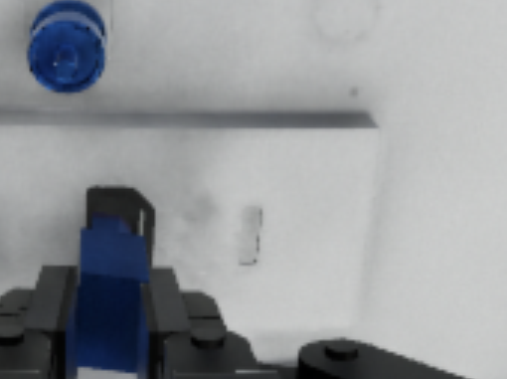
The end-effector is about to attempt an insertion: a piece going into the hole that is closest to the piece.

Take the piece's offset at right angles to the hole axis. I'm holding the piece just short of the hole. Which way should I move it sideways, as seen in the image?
Right.

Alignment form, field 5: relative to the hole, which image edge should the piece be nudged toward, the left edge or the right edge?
Right edge

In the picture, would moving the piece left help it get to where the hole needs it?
No

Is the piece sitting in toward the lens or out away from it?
out

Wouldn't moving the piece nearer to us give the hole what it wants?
Yes

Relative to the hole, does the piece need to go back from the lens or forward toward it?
Forward toward the lens, 1.8 mm.
